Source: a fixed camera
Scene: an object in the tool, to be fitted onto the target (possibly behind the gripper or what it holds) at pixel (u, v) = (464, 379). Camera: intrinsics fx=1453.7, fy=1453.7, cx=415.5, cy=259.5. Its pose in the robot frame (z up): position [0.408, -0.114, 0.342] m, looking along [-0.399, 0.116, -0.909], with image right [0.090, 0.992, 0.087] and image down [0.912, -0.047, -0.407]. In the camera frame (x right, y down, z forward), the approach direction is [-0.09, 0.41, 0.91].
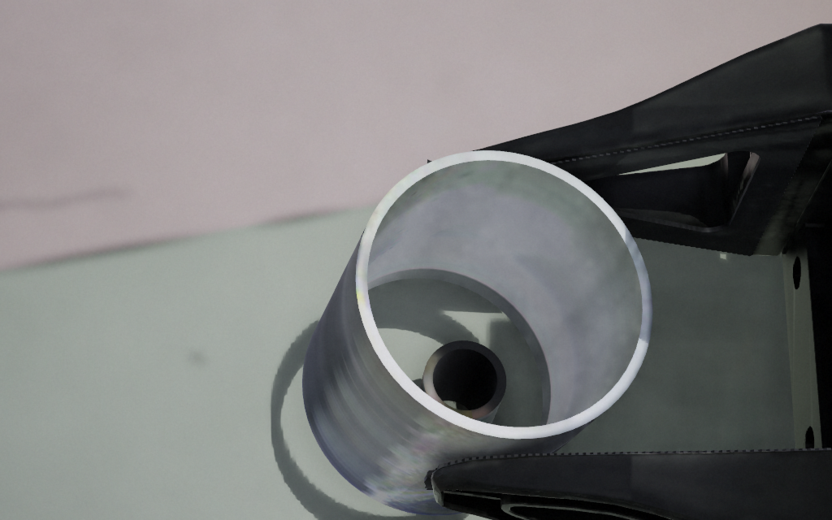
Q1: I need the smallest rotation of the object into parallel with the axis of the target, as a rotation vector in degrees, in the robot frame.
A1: [8, -2, 0]

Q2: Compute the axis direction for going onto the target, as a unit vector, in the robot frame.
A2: [0.00, 0.00, -1.00]

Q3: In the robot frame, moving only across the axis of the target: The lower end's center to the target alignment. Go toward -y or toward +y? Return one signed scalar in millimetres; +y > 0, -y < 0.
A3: 8.7

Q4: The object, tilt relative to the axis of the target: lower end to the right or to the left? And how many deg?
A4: 8 deg left

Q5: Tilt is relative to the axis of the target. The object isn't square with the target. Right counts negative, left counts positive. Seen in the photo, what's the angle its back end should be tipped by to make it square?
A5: 8°

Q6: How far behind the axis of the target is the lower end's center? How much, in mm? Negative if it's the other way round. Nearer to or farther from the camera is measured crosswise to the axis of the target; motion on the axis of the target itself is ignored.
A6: -6.7

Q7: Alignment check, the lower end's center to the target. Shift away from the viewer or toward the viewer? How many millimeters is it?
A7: 6.7 mm away
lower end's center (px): (428, 388)
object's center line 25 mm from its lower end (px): (459, 350)
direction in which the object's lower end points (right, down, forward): [-0.23, 0.38, 0.90]
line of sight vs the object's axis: 22 deg
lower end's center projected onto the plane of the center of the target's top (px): (426, 397)
